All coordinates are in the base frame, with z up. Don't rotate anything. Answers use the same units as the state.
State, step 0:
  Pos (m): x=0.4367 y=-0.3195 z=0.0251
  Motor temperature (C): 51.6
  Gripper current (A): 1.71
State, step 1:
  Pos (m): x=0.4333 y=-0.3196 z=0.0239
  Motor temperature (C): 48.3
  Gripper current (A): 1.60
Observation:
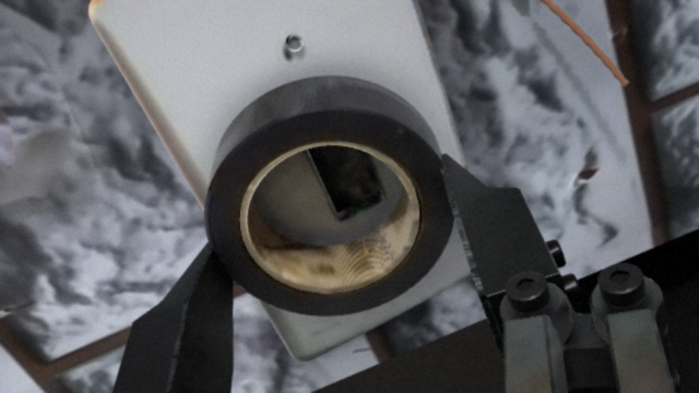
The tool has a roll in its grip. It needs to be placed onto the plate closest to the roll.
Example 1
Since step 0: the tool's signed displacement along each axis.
x=-0.0034 y=-0.0001 z=-0.0012
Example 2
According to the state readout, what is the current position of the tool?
x=0.4333 y=-0.3196 z=0.0239
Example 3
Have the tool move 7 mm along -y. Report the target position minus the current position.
x=0.0000 y=-0.0070 z=0.0000
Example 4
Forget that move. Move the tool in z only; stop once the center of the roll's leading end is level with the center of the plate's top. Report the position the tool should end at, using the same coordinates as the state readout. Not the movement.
x=0.4333 y=-0.3196 z=0.0190
